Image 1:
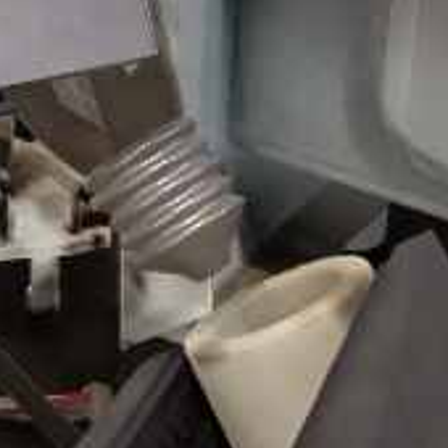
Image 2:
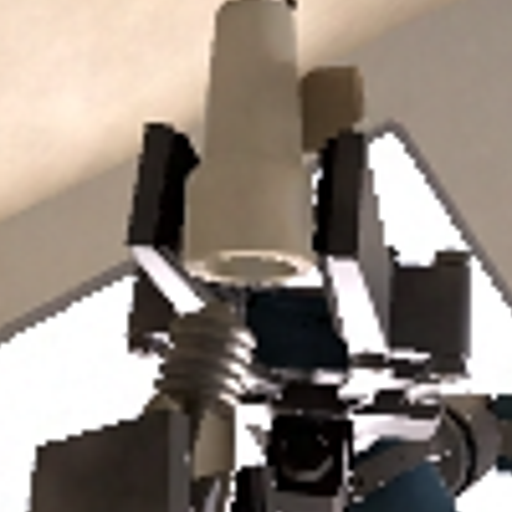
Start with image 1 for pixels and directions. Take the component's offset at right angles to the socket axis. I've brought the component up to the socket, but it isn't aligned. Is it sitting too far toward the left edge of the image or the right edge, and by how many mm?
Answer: The left edge, 4.4 mm
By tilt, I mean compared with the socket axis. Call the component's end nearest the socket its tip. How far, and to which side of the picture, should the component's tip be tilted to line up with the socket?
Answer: 7° to the left
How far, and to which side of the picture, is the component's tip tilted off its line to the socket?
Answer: 7° to the right
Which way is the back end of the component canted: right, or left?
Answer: It's canted left.
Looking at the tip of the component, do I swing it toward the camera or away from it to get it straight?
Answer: Away
